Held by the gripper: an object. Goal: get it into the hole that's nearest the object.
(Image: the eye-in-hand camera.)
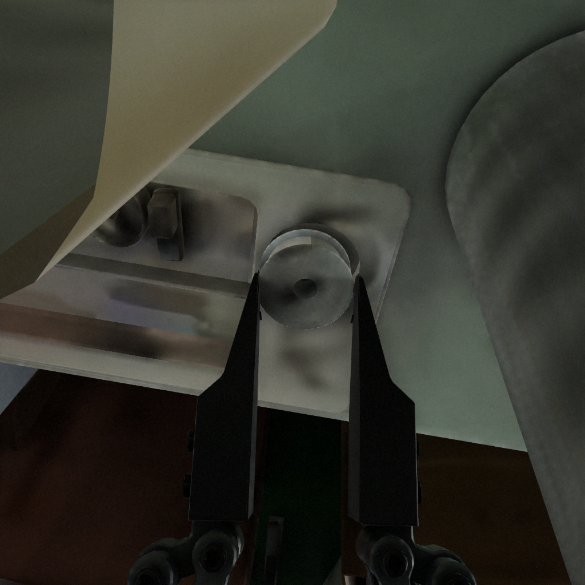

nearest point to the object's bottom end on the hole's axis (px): [310, 272]
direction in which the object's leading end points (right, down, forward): [0.01, -0.50, 0.86]

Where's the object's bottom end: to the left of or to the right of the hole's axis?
left

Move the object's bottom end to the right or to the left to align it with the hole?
right
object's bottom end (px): [304, 270]
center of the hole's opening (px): [311, 265]
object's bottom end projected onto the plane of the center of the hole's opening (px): [305, 263]
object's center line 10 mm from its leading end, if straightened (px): [301, 292]
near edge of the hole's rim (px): [318, 223]

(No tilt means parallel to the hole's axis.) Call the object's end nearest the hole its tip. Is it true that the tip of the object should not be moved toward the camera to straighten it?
No

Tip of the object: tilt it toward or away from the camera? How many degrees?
Toward, 8°
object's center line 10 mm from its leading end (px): [305, 288]
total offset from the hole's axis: 1.7 mm
